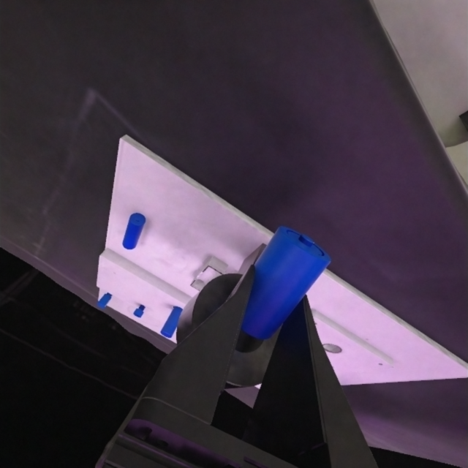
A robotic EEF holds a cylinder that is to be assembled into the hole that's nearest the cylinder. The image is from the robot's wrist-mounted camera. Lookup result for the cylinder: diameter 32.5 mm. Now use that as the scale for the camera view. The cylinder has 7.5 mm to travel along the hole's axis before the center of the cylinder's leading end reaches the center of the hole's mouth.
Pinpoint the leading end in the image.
(251, 317)

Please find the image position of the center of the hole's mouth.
(243, 323)

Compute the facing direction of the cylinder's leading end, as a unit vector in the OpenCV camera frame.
[-0.48, 0.82, 0.31]

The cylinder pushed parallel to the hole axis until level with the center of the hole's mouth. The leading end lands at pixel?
(245, 320)

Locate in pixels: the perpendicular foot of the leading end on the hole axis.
(249, 320)

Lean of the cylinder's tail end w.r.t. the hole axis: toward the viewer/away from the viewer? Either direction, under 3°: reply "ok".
away

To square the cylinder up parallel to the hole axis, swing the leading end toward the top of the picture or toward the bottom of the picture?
up

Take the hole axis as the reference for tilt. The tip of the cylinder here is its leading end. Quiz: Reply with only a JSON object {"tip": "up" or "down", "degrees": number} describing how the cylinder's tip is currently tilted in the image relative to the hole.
{"tip": "down", "degrees": 23}

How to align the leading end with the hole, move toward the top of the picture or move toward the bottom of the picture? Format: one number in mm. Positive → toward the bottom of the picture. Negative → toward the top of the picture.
1

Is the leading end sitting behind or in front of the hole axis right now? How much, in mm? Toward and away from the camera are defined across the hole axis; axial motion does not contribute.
2 mm behind
